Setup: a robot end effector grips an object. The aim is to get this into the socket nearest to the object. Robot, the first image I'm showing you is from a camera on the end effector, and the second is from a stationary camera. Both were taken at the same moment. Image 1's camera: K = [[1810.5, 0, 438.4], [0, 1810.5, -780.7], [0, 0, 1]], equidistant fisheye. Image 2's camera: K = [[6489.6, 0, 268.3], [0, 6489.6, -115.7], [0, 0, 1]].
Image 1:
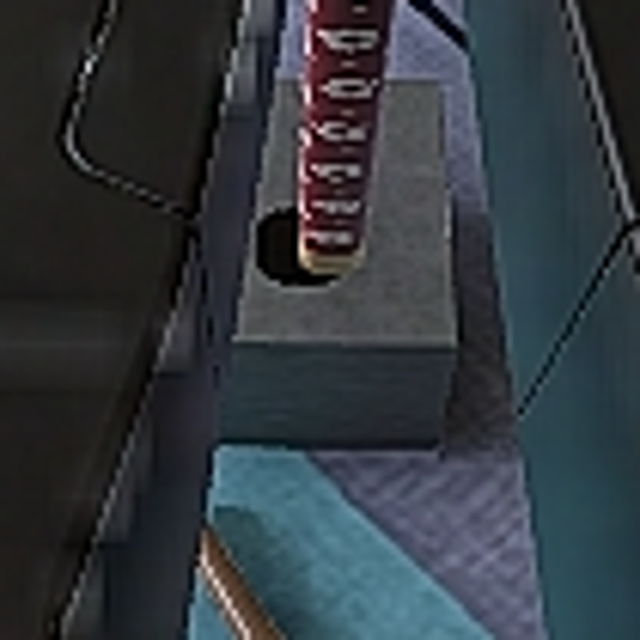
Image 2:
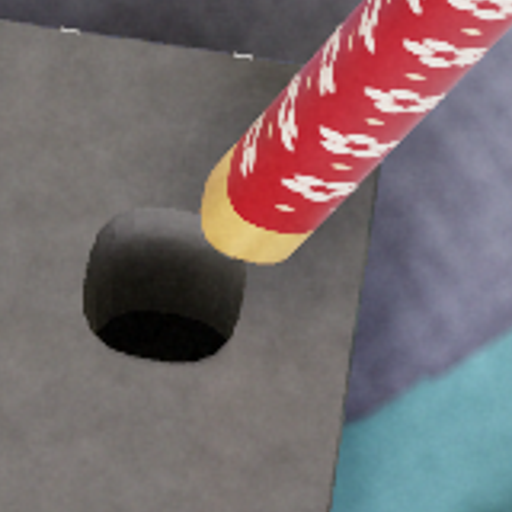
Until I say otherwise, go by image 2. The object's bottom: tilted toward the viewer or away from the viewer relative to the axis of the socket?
away
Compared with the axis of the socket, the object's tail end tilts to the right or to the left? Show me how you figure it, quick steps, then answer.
Bottom at (249, 214)
30 mm back along its center line: (357, 98)
If it were straight, that would be at (264, 73)
The difference has a component of 94.5 px to the right
At about 14.85 px/mm, that's 94.5 / 14.85 = 6.4 mm
Its tail end leans asin(6.4 / 30) = 12° that way, so its bottom points to the left
Final answer: right
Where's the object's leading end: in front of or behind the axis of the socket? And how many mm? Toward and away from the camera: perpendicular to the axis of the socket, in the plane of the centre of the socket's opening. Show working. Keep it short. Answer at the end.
Image 2: bottom at (249, 214), socket at (164, 284)
Image 1: bottom at (331, 249), socket at (300, 246)
Let g be the gap along the axis, d the offset away from image 2's camera, and s the offset to the right in image 2
s ≈ 5.7 mm
In image 2 it looks 5.4 mm out along the axis: 0.31 g + 0.95 d - 0.02 s = 5.4
In image 1 it looks 0.0 mm out along the axis: 0.51 g + 0.1 d - 0.85 s = 0.0
Solving: g = 8.9 mm, d = 2.9 mm
Final answer: behind, 2.9 mm
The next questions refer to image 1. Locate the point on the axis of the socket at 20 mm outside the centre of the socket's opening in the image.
(305, 161)
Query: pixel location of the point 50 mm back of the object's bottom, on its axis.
(343, 88)
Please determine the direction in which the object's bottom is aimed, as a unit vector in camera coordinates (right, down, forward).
[-0.07, 0.78, 0.63]
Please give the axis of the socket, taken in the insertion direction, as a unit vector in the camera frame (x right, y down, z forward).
[-0.08, 0.89, 0.45]
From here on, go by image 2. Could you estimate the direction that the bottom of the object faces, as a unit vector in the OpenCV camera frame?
[-0.24, 0.31, 0.92]
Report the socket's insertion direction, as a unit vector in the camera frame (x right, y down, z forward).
[-0.04, 0.36, 0.93]
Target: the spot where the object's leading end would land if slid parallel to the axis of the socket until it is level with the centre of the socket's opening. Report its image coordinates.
(245, 252)
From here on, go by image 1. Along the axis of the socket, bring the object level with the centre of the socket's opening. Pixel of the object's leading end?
(328, 284)
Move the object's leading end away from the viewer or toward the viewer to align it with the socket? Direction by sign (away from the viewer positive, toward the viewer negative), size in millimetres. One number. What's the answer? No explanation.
5.3
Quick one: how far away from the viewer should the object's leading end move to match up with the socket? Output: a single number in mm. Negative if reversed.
5.3
